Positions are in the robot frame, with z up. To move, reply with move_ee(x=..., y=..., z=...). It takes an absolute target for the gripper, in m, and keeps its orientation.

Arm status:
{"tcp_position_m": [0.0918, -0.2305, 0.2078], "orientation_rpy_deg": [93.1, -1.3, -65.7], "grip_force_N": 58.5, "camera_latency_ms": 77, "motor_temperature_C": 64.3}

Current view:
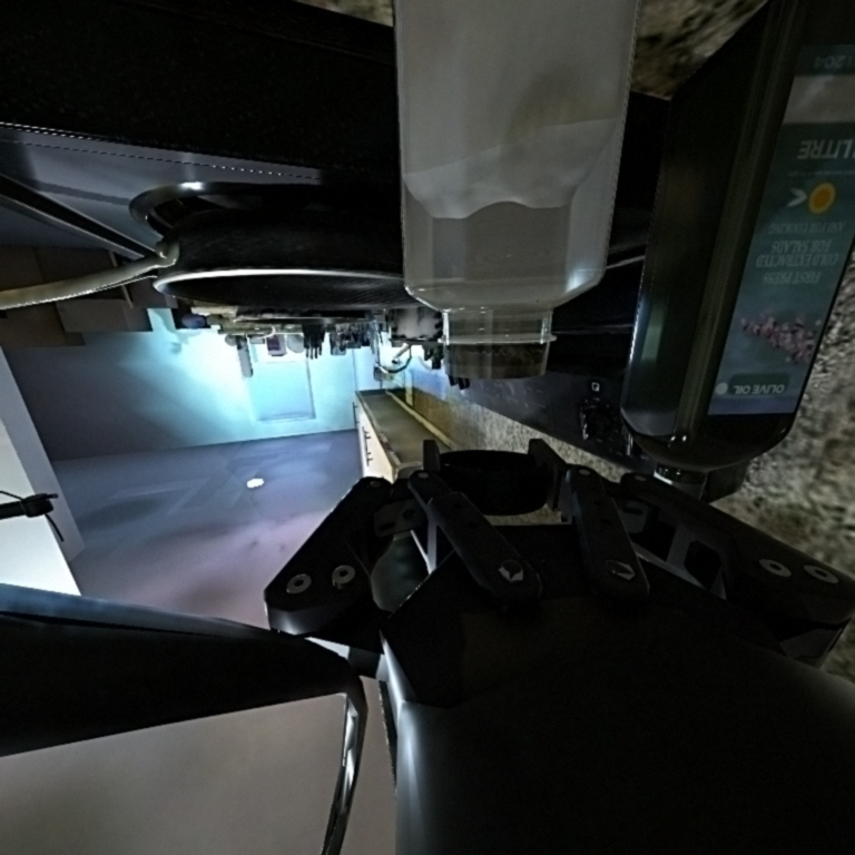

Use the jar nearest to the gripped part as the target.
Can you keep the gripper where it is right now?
move_ee(x=0.0918, y=-0.2305, z=0.2078)
